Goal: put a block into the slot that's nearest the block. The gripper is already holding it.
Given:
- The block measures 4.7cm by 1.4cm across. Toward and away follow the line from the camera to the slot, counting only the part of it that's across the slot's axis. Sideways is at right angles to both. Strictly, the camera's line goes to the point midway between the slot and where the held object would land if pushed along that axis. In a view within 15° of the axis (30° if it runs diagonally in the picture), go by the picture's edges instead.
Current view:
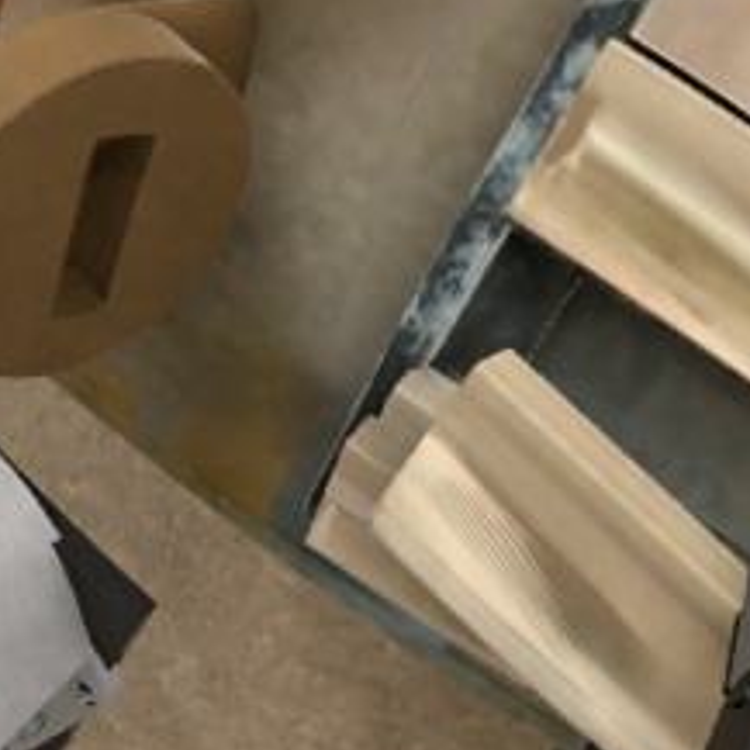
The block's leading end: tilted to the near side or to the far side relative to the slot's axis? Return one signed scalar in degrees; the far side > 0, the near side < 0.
-4
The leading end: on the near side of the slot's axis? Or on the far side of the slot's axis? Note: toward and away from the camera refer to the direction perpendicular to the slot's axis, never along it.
Far side
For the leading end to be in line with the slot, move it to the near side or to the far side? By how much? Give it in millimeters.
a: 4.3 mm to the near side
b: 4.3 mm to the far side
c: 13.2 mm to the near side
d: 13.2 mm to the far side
c
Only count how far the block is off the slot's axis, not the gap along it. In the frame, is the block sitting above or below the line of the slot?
Above
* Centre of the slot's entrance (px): (99, 230)
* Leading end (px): (432, 439)
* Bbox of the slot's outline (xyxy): [49, 132, 157, 321]
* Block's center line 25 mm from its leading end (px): (524, 527)
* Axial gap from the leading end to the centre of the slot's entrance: 84.4 mm
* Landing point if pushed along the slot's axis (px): (189, 194)
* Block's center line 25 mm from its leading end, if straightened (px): (523, 527)
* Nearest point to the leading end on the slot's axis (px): (341, 501)
